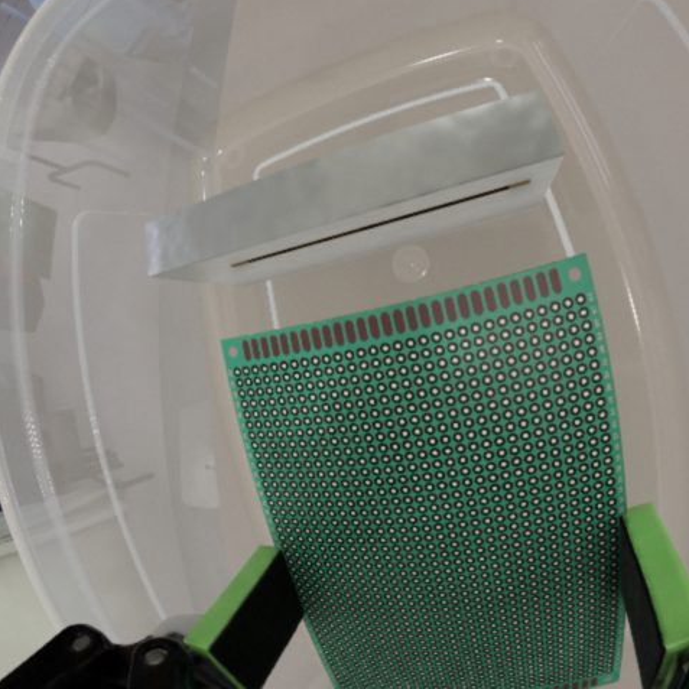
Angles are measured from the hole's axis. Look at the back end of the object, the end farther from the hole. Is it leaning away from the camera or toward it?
Away

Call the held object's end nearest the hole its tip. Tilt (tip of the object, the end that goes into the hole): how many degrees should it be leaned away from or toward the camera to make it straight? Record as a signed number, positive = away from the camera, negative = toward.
2°

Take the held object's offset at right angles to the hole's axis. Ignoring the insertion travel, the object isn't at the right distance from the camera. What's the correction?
Move it farther from the camera.

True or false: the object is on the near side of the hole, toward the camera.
True

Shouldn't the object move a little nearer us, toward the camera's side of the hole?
No
